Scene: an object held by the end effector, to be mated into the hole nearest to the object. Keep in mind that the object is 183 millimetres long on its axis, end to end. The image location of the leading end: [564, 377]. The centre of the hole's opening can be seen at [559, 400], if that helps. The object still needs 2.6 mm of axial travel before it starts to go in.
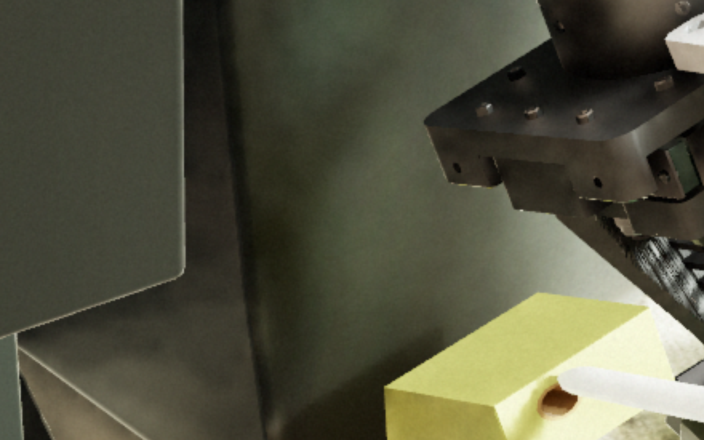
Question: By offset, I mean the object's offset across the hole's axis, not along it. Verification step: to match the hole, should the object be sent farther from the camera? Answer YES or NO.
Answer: YES

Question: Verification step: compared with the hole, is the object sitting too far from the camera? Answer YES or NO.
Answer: NO

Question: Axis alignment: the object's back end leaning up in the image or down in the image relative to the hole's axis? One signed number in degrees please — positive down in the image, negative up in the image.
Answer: 1.1

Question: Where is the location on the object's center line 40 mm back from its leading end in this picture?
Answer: [675, 398]

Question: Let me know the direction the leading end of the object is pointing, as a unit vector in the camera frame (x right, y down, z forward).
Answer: [-0.58, -0.08, 0.81]

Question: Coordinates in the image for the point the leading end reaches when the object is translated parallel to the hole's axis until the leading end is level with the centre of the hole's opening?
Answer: [557, 376]
